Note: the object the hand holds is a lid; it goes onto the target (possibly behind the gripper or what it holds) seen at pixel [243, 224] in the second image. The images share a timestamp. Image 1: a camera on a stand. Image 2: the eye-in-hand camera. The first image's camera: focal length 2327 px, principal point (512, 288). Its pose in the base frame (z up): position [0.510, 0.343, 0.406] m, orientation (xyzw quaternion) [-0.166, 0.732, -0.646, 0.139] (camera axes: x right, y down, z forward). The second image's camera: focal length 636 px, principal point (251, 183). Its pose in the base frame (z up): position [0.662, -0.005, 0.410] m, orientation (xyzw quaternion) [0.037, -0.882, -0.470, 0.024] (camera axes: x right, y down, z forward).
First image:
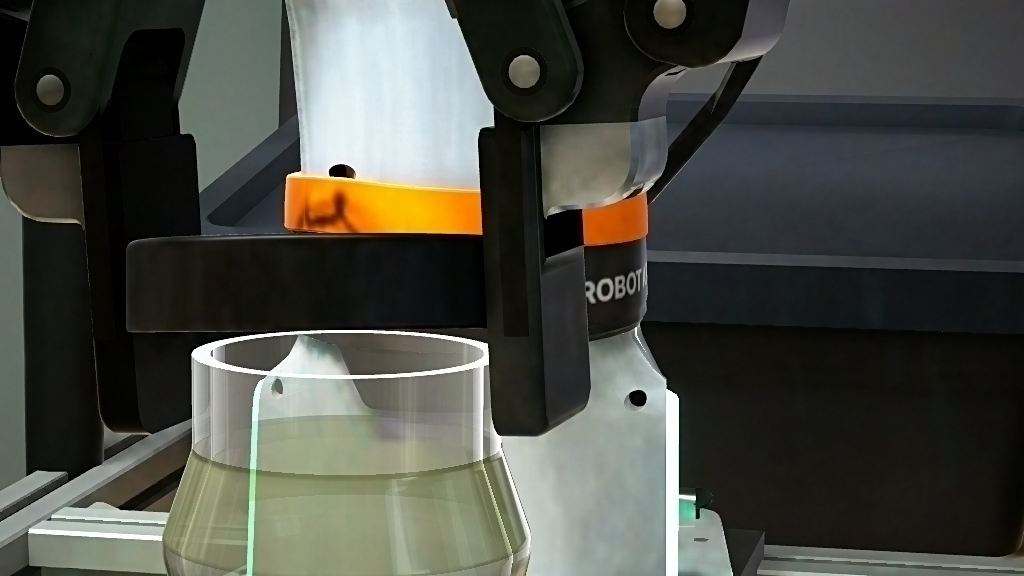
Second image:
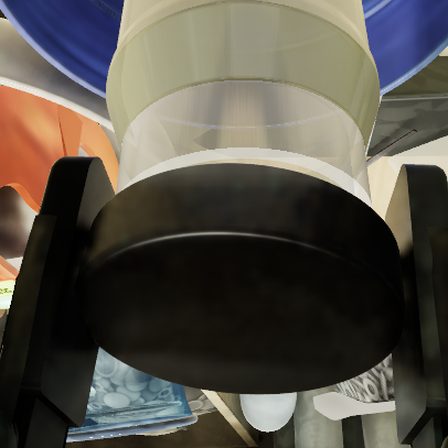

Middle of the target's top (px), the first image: (347, 352)
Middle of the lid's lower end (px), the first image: (325, 329)
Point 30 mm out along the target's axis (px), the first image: (348, 121)
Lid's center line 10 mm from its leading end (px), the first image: (324, 251)
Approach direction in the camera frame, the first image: [-0.01, 0.99, 0.13]
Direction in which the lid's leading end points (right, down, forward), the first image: [0.01, 1.00, -0.01]
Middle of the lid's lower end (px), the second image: (243, 266)
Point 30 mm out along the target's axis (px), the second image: (243, 423)
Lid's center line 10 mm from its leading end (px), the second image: (238, 321)
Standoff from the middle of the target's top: 4 mm
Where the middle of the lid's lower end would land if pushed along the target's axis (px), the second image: (243, 245)
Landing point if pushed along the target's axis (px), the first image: (325, 360)

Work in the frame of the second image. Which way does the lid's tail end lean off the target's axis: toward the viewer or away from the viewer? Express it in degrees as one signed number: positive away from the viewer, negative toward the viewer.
-7

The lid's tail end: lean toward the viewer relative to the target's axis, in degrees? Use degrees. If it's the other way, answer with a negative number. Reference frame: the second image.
+7

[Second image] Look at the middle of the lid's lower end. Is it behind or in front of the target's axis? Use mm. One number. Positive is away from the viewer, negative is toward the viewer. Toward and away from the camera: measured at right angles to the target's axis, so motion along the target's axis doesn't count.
+7

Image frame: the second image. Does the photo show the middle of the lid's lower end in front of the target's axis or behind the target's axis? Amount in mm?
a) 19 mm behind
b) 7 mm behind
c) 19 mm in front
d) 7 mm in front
b

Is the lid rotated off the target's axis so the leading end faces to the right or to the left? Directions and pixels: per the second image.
Right

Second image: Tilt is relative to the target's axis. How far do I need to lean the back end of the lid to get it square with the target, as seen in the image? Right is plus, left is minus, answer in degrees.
4°

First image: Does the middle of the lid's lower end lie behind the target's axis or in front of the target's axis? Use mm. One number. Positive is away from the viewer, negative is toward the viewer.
-6
